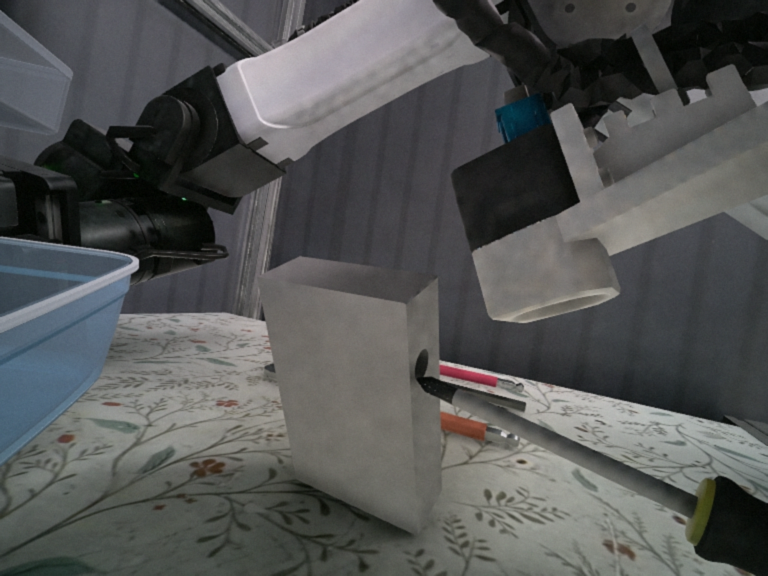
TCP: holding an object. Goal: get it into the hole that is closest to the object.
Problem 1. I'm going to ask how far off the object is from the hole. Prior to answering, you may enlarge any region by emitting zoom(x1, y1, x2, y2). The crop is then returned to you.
zoom(380, 300, 520, 440)
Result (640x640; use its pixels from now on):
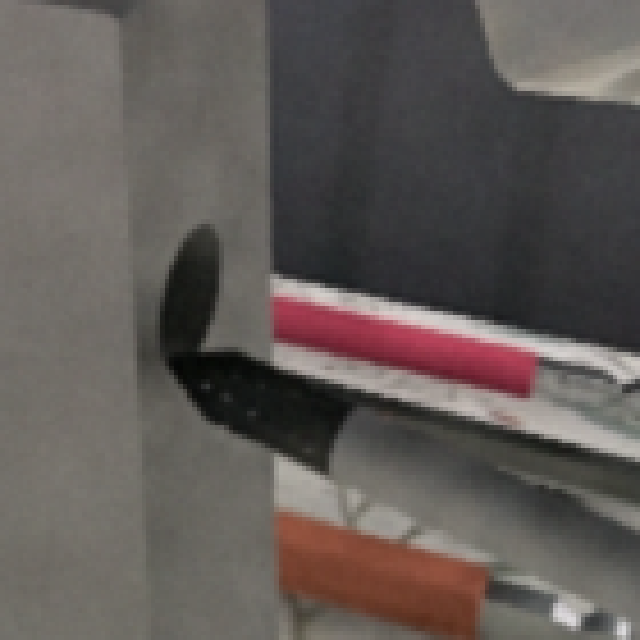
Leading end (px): (170, 361)
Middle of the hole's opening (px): (191, 297)
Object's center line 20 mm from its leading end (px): (419, 476)

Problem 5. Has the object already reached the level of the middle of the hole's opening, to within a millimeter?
Yes
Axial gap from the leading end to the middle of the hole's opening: 0.1 mm
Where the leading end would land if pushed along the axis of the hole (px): (169, 360)

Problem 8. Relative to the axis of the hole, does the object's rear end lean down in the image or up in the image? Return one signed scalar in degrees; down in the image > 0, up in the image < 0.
9

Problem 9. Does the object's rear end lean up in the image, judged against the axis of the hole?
No

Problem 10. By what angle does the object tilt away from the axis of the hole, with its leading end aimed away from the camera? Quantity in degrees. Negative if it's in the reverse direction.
4
